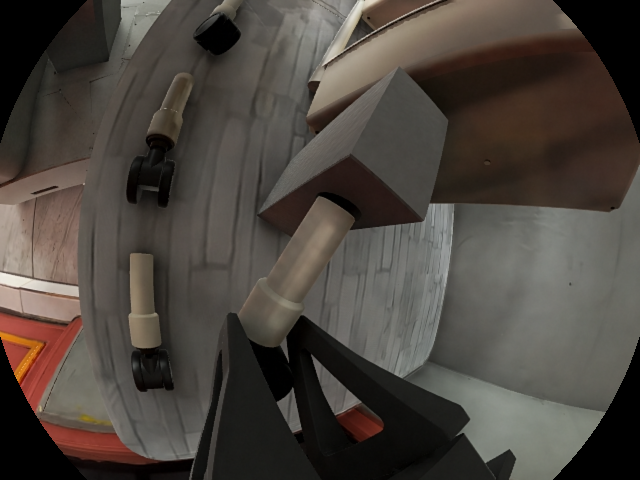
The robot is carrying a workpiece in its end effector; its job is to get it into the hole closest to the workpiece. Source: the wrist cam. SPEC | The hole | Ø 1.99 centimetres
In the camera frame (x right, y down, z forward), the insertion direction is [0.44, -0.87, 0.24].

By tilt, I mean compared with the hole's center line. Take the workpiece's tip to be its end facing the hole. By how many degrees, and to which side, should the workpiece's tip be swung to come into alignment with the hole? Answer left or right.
6 degrees, left
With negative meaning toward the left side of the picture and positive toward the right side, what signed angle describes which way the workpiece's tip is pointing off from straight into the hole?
+6°
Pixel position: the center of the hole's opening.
[338, 207]
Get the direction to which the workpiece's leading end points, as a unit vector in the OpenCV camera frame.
[0.54, -0.84, -0.04]
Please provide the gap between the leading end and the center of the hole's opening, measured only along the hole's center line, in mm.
4 mm
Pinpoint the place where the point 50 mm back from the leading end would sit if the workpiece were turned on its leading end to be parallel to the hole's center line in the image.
[271, 337]
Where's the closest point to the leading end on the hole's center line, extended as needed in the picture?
[334, 215]
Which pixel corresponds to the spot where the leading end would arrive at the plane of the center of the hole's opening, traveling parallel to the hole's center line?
[341, 199]
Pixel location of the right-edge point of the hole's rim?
[361, 219]
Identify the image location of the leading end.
[337, 207]
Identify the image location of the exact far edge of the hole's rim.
[334, 215]
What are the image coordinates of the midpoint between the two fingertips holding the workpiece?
[263, 323]
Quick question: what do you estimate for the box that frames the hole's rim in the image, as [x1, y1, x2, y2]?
[315, 192, 361, 221]
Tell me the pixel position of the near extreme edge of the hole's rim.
[343, 197]
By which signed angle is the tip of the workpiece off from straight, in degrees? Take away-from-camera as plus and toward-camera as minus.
-16°
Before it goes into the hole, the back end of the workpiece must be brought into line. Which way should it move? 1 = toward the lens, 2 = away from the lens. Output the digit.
1
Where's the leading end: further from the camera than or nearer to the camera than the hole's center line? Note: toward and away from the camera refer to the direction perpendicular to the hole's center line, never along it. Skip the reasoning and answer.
Nearer
